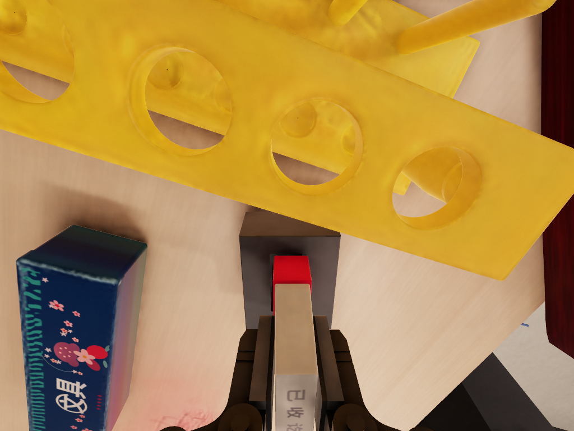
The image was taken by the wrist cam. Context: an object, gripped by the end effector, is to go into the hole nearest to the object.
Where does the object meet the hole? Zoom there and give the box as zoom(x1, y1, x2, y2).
zoom(150, 131, 450, 431)
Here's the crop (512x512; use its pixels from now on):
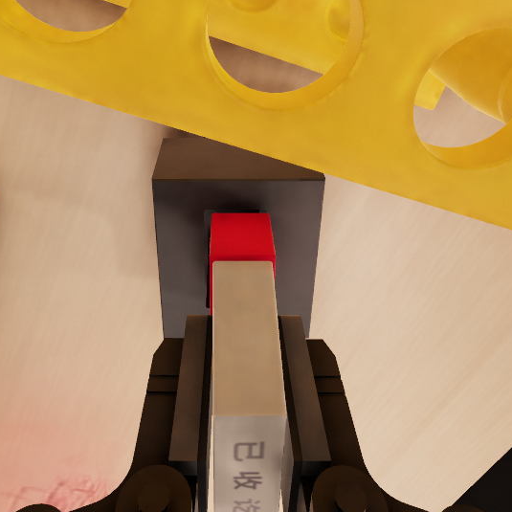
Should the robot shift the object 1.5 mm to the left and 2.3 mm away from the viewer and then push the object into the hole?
Yes. It's already straight, so go ahead.
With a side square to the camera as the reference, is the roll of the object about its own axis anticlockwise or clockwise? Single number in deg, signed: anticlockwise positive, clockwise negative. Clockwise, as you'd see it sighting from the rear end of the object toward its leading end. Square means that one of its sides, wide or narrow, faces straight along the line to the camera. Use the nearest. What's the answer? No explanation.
-3
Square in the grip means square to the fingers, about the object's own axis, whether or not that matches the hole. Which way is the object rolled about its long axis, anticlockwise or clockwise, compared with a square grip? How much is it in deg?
anticlockwise, 1°
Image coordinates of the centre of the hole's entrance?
[234, 261]
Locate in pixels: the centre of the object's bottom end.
[239, 263]
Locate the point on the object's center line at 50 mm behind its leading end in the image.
[245, 408]
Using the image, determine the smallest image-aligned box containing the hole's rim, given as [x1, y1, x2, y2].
[203, 209, 266, 308]
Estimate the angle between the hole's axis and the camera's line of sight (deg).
39°
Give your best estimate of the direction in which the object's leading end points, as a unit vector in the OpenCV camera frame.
[-0.01, -0.40, 0.92]
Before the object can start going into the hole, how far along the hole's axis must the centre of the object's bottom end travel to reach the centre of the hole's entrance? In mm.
3.7 mm
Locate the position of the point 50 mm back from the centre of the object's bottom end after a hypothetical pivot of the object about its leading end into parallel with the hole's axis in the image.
[247, 412]
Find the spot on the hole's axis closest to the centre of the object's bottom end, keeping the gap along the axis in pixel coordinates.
[234, 269]
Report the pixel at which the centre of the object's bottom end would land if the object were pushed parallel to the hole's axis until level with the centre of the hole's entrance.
[239, 255]
